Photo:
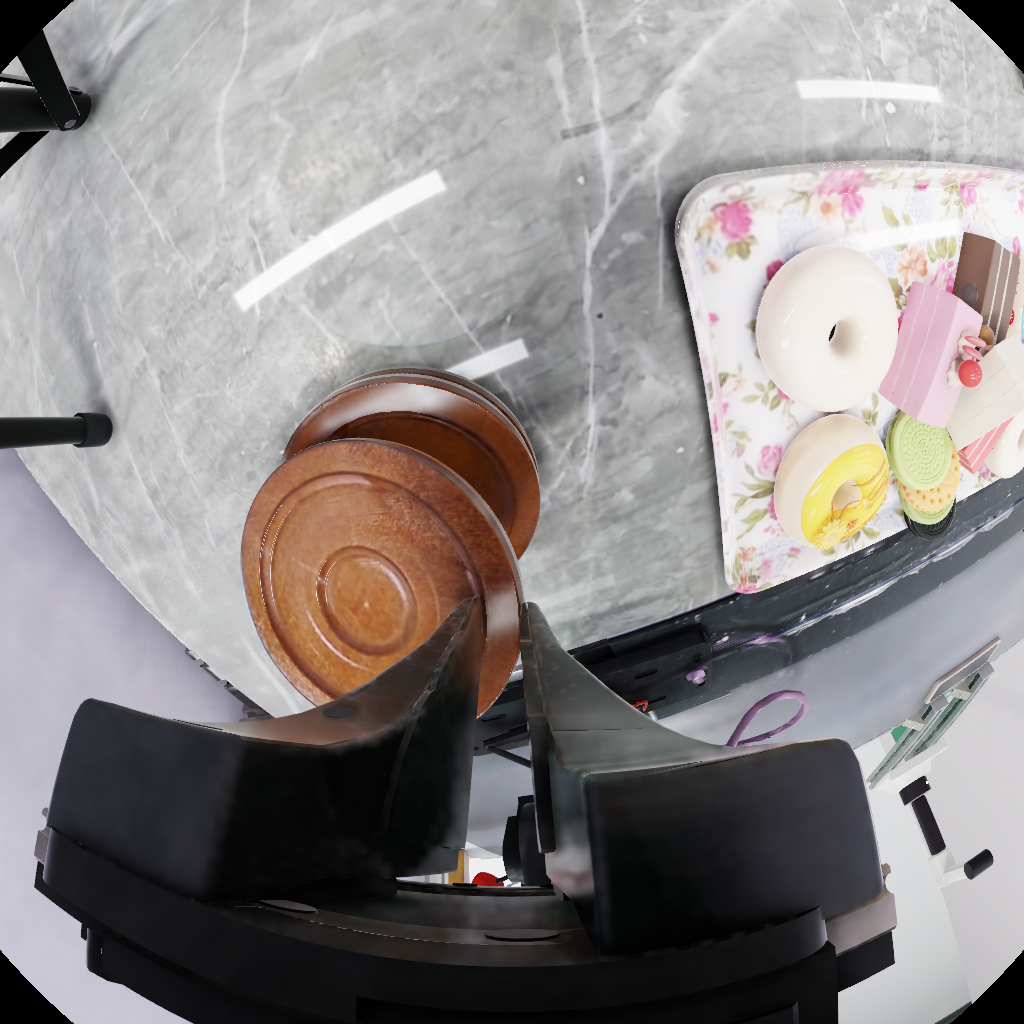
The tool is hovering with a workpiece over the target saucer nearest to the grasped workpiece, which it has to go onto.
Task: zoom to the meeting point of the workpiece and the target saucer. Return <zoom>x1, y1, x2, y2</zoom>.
<zoom>150, 230, 690, 770</zoom>
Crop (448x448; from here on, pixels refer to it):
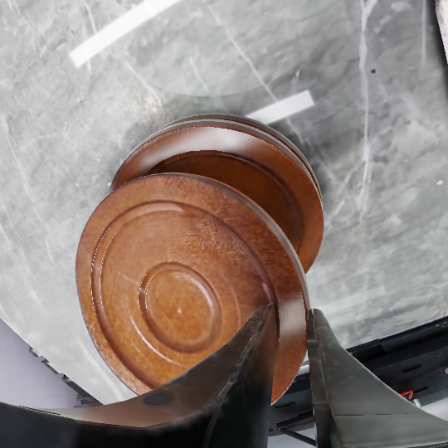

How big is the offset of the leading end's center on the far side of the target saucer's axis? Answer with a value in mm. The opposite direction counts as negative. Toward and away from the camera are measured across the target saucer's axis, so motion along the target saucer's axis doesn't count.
9.8

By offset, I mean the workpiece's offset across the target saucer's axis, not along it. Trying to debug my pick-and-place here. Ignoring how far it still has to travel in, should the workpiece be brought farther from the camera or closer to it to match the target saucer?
Closer

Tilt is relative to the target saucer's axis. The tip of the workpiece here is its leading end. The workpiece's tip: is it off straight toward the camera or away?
Away, by 19.2°.

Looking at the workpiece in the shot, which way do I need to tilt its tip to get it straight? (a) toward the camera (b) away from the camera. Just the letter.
a

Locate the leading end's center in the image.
(185, 302)

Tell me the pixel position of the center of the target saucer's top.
(211, 232)

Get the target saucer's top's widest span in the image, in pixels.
218 px

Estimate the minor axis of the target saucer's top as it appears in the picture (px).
181 px

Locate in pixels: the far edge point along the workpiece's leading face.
(157, 389)

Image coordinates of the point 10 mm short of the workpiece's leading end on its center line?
(174, 311)

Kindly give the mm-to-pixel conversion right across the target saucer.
2.0

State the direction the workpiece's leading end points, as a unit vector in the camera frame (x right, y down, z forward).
[0.21, -0.19, 0.96]

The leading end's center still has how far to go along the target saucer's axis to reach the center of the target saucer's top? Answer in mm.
41.2 mm

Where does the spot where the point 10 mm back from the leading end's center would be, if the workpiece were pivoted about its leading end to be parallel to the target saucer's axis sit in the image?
(182, 319)

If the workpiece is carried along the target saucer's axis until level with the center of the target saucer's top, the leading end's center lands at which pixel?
(199, 245)
